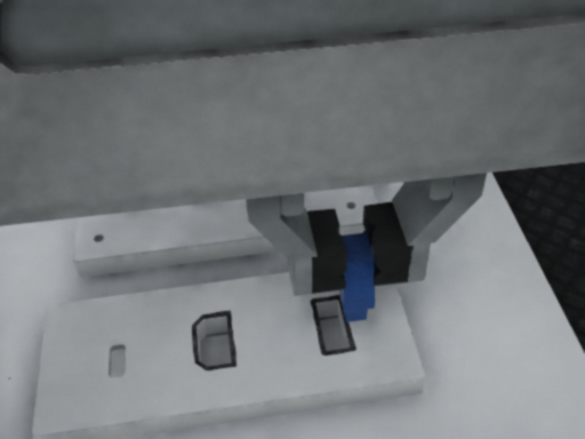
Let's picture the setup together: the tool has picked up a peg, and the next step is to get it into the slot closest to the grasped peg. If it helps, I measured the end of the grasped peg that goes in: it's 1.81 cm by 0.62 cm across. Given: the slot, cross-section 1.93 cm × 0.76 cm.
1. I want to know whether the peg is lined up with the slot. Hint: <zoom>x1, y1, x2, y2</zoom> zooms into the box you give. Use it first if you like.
<zoom>260, 200, 450, 390</zoom>
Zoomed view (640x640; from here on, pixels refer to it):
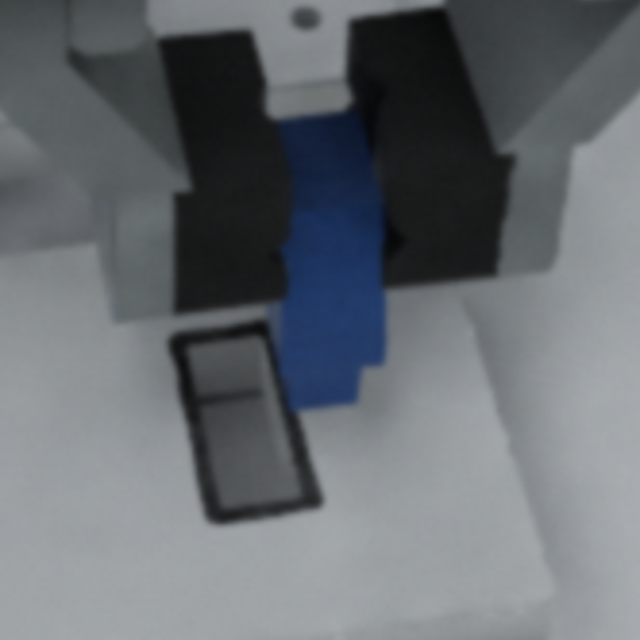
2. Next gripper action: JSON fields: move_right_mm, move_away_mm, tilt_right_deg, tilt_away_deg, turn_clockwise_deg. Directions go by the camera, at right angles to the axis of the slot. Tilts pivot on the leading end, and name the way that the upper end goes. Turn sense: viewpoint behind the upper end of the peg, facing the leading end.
{"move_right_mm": -5.4, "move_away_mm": -4.4, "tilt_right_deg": -2, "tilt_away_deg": 8, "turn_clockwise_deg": 0}
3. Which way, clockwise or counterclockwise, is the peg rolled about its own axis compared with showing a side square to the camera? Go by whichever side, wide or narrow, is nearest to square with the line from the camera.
Counterclockwise
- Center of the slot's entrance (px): (242, 418)
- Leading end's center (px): (303, 321)
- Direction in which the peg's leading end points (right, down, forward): [0.01, 0.60, 0.80]
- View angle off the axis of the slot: 37 deg
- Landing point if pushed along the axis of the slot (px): (301, 382)
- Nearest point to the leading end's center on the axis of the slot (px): (242, 357)
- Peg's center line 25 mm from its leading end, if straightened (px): (308, 130)
